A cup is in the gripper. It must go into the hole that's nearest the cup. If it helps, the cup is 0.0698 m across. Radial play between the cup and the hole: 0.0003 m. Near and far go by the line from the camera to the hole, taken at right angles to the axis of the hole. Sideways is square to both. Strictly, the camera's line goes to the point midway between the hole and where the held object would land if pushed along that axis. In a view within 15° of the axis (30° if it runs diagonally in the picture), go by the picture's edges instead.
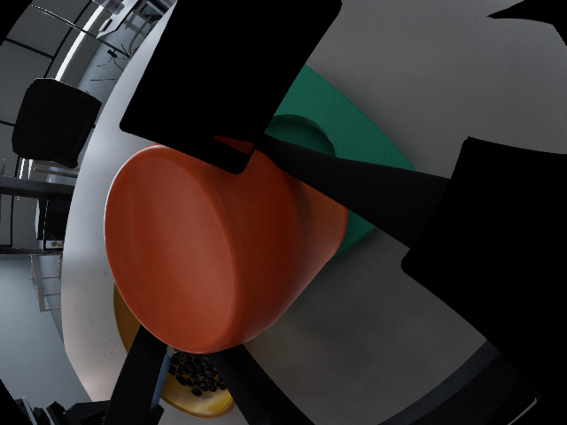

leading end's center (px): [282, 215]
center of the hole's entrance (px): [278, 166]
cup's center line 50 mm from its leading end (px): [235, 231]
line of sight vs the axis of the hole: 27°
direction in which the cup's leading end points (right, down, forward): [0.33, -0.10, 0.94]
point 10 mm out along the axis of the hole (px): [271, 161]
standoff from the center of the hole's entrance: 8 mm
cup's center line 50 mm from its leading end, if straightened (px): [231, 207]
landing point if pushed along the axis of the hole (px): [287, 216]

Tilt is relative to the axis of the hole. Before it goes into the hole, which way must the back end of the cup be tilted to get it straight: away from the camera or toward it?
The back end must be tilted 5° away from the camera.

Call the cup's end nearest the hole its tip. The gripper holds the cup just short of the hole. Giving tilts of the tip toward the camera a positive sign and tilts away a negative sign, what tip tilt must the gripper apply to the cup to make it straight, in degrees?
+5°

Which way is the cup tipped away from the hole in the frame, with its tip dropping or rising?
rising

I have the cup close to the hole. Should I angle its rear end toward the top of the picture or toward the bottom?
Top

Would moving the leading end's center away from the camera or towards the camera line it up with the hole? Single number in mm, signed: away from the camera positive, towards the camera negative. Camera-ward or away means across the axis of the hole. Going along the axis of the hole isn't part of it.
18

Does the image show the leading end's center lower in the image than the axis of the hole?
yes
